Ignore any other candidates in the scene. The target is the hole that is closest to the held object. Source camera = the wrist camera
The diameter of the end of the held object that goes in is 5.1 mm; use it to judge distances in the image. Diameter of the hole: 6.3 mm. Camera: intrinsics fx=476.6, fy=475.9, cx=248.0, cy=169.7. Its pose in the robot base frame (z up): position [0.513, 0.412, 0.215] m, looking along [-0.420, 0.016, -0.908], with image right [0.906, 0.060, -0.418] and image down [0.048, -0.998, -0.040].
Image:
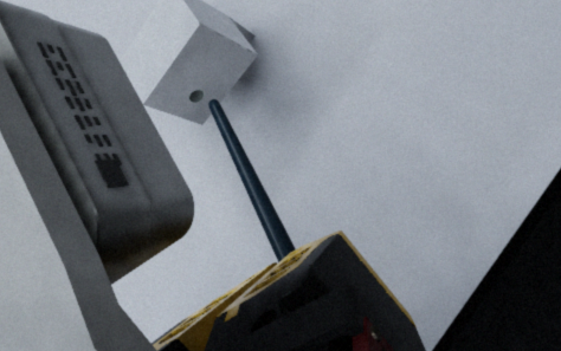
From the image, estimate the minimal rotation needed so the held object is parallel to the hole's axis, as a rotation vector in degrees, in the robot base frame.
[-10, -6, 9]
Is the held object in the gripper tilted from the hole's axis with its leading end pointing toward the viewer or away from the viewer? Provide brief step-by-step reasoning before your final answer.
Leading end at (212,100)
50 mm back along its center line: (265,210)
If it were straight, that would be at (269,193)
The difference has a component of 17.3 px away from the viewer
At about 1.46 px/mm, that's 17.3 / 1.46 = 11.8 mm
Its rear end leans asin(11.8 / 50) = 14° that way, so its leading end points toward the viewer
So: toward
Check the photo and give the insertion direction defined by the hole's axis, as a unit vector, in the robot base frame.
[-0.66, 0.68, -0.31]
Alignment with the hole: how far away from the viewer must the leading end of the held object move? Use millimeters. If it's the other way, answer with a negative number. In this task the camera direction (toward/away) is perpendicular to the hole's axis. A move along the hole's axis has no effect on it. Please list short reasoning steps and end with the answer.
Leading end at (212,100), hole at (196,96)
Gap along the axis ≈ 9.2 mm
Pushed straight in, it lands at (203,86)
Its miss has a component of 4.7 px toward the viewer
Scale that way ≈ 1.79 px/mm
Offset = 4.7 / 1.79 = 2.6 mm
So: 2.6
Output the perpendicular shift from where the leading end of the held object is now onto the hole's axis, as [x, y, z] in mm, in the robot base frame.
[-3.5, -3.7, -0.8]
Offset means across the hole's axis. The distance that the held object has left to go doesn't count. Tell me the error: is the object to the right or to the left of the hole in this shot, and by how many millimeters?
To the right, 4.4 millimeters
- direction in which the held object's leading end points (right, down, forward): [-0.41, -0.84, 0.36]
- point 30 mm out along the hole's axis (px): (225,145)
